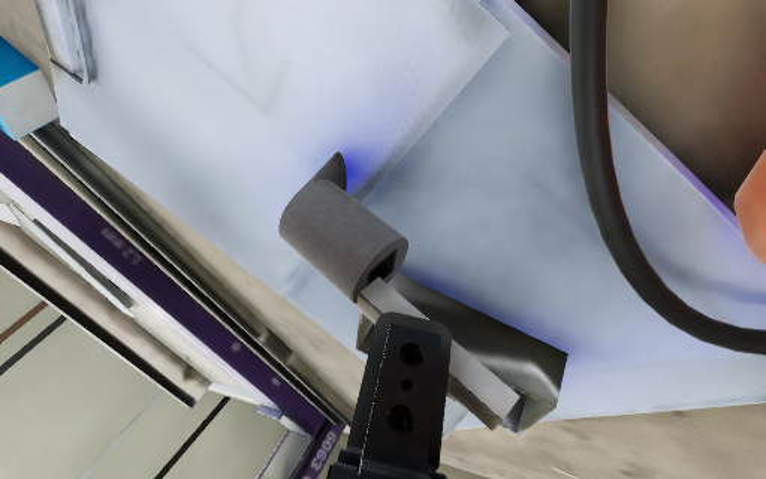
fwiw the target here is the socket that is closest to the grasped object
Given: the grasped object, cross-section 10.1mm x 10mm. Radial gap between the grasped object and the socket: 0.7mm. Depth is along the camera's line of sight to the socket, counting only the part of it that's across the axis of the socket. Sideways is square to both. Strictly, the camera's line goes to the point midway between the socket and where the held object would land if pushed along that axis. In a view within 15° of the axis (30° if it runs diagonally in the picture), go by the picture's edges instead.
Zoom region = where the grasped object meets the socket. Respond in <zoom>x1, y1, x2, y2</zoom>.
<zoom>310, 210, 460, 360</zoom>
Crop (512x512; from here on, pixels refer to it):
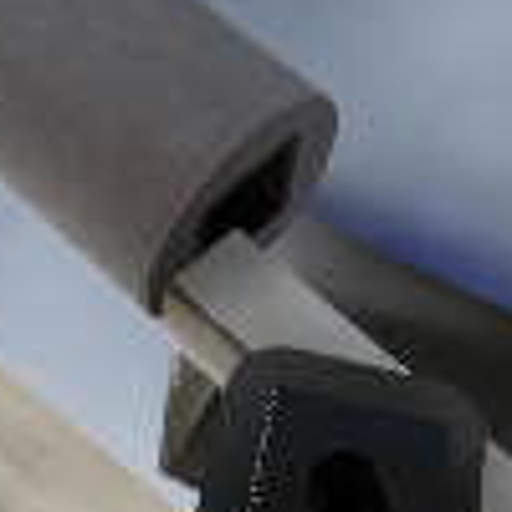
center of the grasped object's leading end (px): [200, 282]
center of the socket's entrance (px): [246, 210]
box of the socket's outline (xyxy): [202, 143, 291, 276]
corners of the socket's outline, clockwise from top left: [207, 213], [291, 143], [280, 207], [202, 276]
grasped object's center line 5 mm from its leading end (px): [237, 314]
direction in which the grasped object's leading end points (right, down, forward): [-0.72, -0.58, 0.38]
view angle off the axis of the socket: 71 deg
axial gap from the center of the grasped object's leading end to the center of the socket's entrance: 0.4 mm
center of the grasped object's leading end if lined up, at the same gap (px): [249, 213]
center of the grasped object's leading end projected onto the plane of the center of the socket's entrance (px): [197, 279]
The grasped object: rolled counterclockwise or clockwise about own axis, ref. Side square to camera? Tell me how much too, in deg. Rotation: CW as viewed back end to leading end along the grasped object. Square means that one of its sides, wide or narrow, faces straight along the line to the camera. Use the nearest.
24 deg clockwise
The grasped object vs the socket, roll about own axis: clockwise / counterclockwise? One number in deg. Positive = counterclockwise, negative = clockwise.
0
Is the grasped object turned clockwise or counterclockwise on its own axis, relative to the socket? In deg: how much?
0 deg
